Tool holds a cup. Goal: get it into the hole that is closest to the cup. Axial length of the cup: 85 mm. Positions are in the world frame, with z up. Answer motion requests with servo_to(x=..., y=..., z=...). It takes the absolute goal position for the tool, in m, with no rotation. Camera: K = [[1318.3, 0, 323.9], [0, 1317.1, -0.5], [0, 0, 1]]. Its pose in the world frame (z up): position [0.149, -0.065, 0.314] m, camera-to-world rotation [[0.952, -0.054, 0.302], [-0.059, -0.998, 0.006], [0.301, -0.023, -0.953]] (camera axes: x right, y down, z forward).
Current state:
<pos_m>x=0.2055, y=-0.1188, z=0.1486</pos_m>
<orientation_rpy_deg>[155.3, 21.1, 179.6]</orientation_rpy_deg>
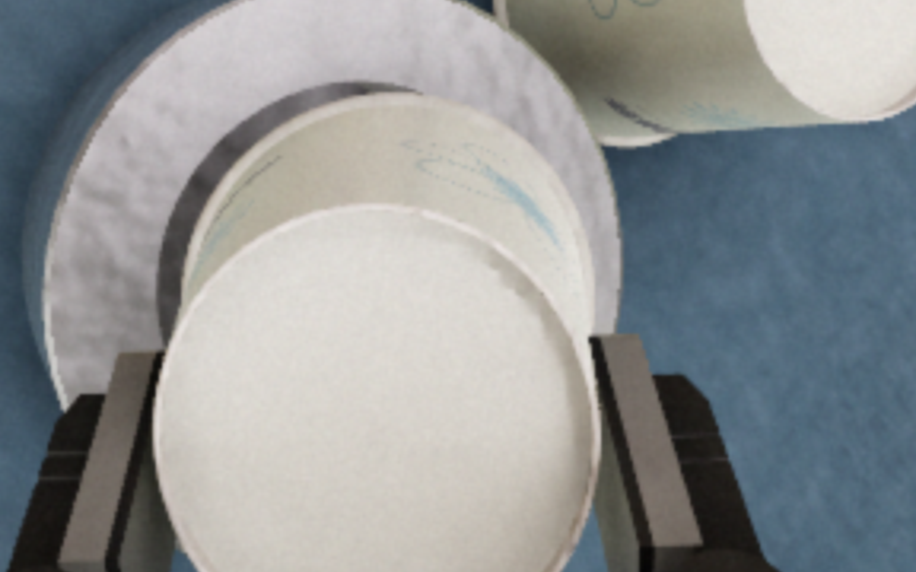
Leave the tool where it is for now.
servo_to(x=0.2055, y=-0.1188, z=0.1486)
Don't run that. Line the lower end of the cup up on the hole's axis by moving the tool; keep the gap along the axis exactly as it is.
servo_to(x=0.2044, y=-0.1175, z=0.1486)
